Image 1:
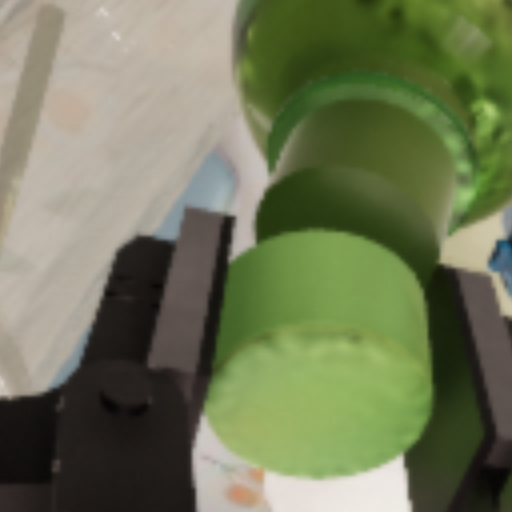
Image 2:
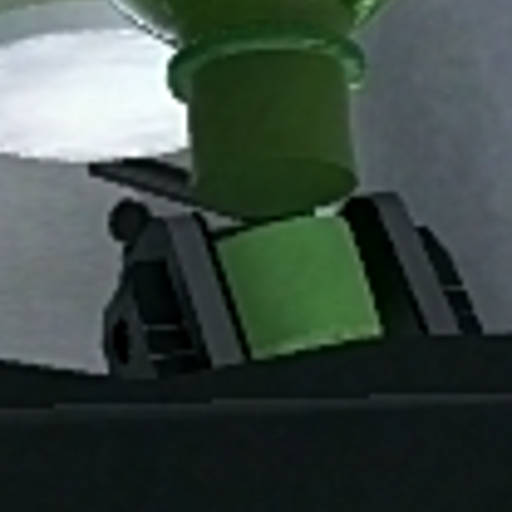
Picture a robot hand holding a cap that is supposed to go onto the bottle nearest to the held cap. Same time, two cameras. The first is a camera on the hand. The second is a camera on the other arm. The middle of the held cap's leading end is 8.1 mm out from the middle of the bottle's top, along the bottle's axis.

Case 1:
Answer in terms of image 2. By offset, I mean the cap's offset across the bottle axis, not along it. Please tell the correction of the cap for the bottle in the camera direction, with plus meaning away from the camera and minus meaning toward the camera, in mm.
-5.4 mm

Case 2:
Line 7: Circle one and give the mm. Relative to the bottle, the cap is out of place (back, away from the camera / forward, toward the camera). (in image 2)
Back, away from the camera, 5.4 mm

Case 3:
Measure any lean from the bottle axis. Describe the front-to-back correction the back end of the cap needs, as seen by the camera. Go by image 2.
Leaning toward the camera

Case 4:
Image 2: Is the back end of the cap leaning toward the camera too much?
No

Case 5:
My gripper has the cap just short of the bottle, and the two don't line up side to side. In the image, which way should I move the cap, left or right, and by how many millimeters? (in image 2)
Right, 3.1 mm

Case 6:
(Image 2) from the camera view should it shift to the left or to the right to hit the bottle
to the right

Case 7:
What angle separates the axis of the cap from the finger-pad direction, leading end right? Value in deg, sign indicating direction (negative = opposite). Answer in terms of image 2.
-2.3

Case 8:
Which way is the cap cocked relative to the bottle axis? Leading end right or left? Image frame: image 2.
Left
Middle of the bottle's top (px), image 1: (344, 244)
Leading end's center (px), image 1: (317, 313)
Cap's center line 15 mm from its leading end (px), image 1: (317, 396)
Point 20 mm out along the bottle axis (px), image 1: (309, 346)
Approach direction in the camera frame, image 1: [0.28, -0.70, 0.66]
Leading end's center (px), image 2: (259, 253)
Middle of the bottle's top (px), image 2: (274, 188)
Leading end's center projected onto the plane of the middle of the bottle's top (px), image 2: (255, 201)
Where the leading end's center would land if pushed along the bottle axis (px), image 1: (330, 274)

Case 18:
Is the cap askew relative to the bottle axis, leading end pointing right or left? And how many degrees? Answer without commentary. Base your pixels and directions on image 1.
Left, 13.5°

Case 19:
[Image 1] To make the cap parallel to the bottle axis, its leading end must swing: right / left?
Right
